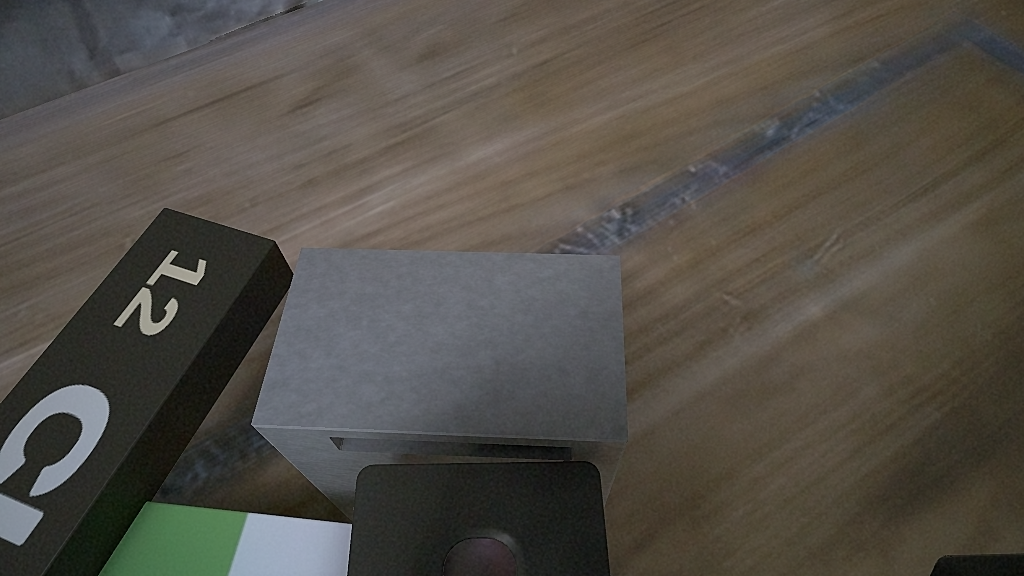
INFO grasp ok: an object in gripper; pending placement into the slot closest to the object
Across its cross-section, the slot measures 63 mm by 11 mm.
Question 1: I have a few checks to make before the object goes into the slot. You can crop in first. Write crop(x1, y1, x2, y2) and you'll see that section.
crop(180, 56, 700, 576)
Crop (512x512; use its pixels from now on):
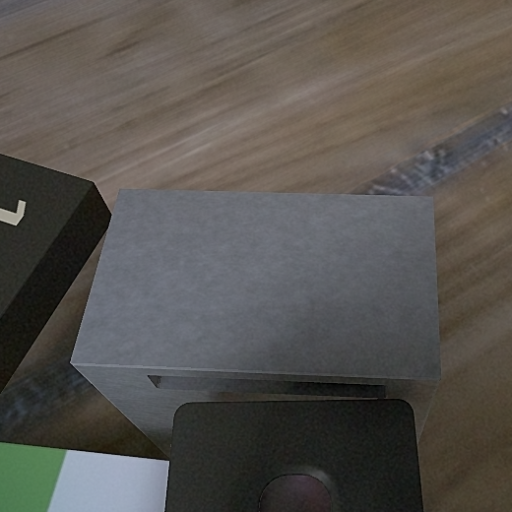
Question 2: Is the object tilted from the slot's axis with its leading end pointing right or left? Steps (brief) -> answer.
Leading end at x=294, y=404
20 mm back along its center line: x=295, y=486
If it were straight, that would be at x=288, y=485
The difference has a component of 6.9 px right
At about 4.08 px/mm, that's 6.9 / 4.08 = 1.7 mm
Its rear end leans asin(1.7 / 20) = 5° that way, so its leading end points left
Final answer: left
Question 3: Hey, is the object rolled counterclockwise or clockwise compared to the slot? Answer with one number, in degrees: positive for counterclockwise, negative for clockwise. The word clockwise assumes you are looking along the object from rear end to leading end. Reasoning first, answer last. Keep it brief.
Across its leading end, its midline runs from x=180, y=406 to x=406, y=402
Matched to the slot, that would run from x=182, y=408 to x=407, y=400
So it's rolled about 4° clockwise
Final answer: -4
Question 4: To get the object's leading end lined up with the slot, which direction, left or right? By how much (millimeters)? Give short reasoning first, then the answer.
Leading end at x=294, y=404, slot at x=268, y=387
Gap along the axis ≈ 4.2 mm
Pushed straight in, it lands at x=296, y=388
Its miss has a component of 28.0 px right
Scale that way ≈ 3.77 px/mm
Offset = 28.0 / 3.77 = 7.4 mm
Final answer: 7.4 mm left
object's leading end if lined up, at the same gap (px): x=266, y=402
